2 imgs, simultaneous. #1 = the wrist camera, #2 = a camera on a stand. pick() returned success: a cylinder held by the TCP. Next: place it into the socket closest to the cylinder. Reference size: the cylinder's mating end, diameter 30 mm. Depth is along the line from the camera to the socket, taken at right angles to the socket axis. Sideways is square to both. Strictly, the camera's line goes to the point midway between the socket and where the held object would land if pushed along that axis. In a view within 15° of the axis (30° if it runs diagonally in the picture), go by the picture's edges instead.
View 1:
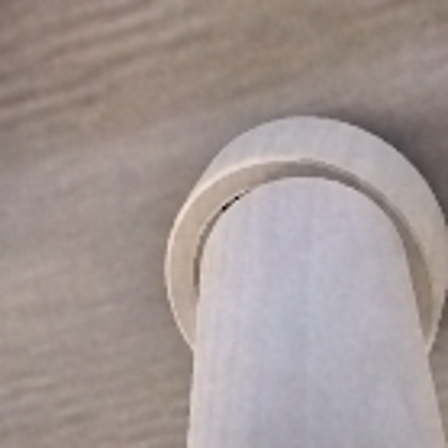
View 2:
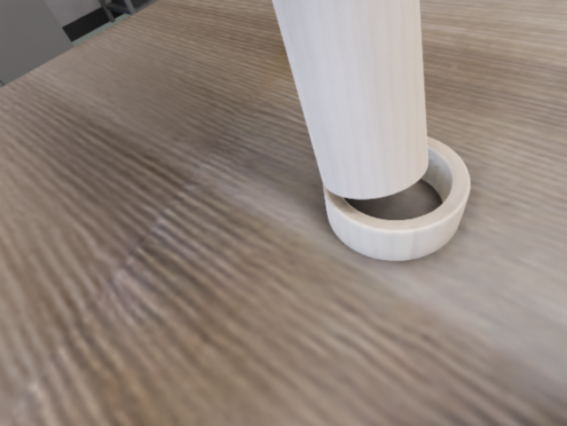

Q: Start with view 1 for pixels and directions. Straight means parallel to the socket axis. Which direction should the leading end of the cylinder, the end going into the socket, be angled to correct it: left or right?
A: right
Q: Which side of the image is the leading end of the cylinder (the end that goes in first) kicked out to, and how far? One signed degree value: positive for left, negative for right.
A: 14°
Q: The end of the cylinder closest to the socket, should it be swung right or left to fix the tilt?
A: It should be swung right.
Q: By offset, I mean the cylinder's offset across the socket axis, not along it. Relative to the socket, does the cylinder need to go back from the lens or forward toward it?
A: Back from the lens, 6.2 mm.
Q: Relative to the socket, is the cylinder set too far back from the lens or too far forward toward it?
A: Too far forward toward the lens, 6.2 mm.
